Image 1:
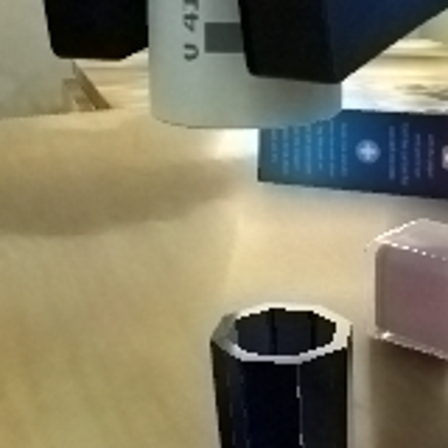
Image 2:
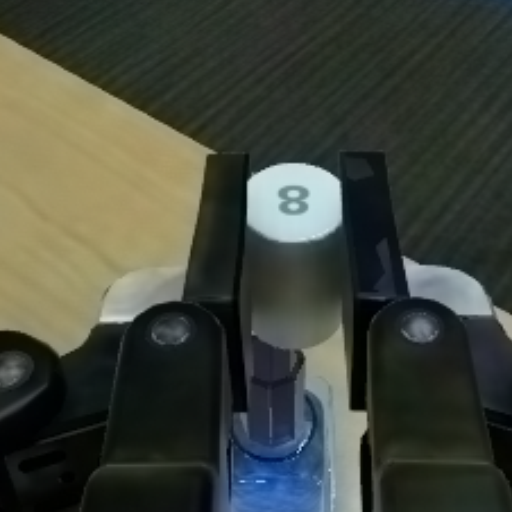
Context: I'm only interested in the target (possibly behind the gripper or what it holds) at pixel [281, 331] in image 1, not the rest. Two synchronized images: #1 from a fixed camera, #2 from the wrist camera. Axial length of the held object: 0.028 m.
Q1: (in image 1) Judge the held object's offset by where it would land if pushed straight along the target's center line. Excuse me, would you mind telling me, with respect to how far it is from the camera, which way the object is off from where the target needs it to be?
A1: Too far from the camera
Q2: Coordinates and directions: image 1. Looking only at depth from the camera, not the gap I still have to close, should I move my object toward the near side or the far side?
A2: Toward the near side.
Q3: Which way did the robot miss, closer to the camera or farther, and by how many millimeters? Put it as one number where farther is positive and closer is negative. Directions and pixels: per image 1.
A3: +5 mm
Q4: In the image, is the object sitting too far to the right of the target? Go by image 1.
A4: No
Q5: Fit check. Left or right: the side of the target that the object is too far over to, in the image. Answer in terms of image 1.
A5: Left
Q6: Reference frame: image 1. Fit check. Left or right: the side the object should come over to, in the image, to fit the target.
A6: Right
